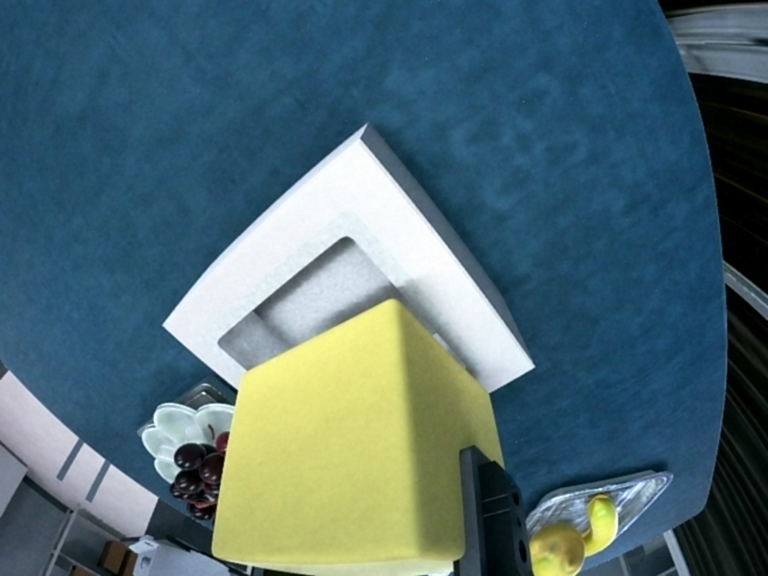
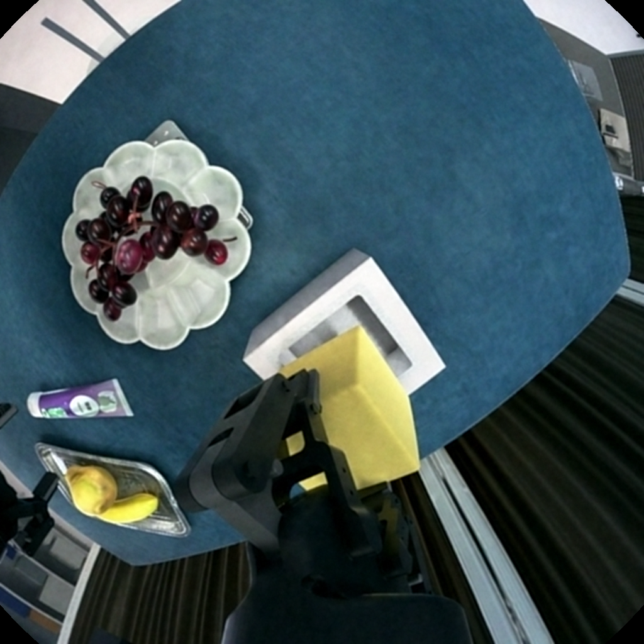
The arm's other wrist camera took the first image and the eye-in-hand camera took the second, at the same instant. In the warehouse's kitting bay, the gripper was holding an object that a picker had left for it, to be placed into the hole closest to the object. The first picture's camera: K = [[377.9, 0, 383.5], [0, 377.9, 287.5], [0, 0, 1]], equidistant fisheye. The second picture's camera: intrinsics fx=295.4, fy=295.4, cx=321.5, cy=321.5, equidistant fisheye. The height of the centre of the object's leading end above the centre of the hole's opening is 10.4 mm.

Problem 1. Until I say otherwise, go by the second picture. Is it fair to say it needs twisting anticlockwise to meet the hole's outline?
Yes

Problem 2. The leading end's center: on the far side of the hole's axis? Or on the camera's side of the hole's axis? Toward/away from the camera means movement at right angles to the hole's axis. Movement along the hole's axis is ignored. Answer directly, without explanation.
far side

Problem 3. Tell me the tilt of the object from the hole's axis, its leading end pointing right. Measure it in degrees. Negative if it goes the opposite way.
13

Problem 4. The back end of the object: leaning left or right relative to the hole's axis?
left
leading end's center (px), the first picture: (369, 384)
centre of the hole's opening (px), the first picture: (338, 358)
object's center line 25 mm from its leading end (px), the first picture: (369, 445)
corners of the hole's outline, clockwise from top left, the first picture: (213, 343), (347, 232), (469, 368), (334, 438)
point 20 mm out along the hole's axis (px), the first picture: (332, 394)
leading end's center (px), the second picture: (344, 384)
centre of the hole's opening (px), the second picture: (348, 362)
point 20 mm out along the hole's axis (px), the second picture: (353, 375)
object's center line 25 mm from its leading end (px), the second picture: (341, 405)
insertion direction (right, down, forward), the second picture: [-0.09, -0.34, 0.93]
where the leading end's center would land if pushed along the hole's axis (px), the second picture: (341, 377)
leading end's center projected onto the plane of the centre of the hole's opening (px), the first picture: (370, 366)

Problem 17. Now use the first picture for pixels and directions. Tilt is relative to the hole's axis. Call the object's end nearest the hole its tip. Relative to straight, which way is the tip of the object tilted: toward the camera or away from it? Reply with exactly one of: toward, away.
toward

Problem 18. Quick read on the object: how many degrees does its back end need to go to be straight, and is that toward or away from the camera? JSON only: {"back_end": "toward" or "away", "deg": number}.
{"back_end": "toward", "deg": 13}
